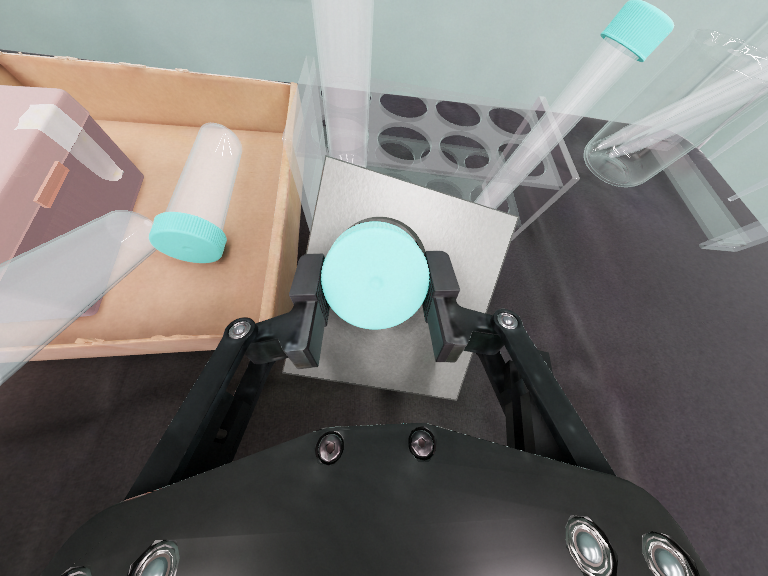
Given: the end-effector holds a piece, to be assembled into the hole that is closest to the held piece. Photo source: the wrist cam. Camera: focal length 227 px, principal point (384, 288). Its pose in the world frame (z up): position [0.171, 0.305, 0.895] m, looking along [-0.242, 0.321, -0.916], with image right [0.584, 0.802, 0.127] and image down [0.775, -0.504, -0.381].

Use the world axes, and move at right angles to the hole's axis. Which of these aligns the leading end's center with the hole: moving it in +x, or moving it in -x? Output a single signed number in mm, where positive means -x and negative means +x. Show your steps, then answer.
Move right ≈ 3.1 mm, along [0.53, 0.85, 0.03]
Move down in the image ≈ -0.6 mm, along [0.71, -0.43, -0.55]
x: 3.1 × 0.53 + -0.6 × 0.71 = 1.2 mm
Final answer: -1.2
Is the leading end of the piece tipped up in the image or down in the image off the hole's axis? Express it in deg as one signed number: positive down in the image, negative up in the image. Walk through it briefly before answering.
Leading end at (375, 271)
10 mm back along its center line: (375, 280)
If it were straight, that would be at (378, 275)
The difference has a component of 5.2 px down in the image
At about 3.09 px/mm, that's 5.2 / 3.09 = 1.7 mm
Its tail end leans asin(1.7 / 10) = 10° that way, so its leading end points up in the image
Final answer: -10
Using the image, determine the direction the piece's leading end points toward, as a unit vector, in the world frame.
[-0.53, 0.44, -0.73]
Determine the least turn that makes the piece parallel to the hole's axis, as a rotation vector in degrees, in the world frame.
[-8, -7, 2]
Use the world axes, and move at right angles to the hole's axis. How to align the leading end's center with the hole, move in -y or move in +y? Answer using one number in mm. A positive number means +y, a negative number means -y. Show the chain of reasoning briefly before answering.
Move right ≈ 3.1 mm, along [0.53, 0.85, 0.03]
Move down in the image ≈ -0.6 mm, along [0.71, -0.43, -0.55]
y: 3.1 × 0.85 + -0.6 × -0.43 = 2.9 mm
Final answer: +2.9
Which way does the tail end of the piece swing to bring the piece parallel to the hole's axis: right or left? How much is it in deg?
4° right
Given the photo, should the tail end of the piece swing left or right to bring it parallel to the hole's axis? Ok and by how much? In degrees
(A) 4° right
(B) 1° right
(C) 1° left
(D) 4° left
A
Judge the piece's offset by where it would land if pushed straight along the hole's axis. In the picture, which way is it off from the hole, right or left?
left
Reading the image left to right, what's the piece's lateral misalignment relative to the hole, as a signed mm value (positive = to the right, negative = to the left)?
-3.1 mm
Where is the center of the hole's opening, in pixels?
(380, 266)
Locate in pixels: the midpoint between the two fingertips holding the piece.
(375, 277)
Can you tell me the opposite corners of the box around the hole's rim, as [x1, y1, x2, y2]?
[331, 216, 427, 313]
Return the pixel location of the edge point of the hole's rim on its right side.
(427, 266)
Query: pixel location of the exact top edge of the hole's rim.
(380, 216)
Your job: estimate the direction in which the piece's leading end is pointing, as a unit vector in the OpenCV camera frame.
[-0.05, -0.35, 0.93]
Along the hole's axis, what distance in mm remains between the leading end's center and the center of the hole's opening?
Unclear when looking along the axis: probably 5 to 16 mm. A side view would settle it.
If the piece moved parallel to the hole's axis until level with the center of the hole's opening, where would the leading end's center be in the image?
(372, 268)
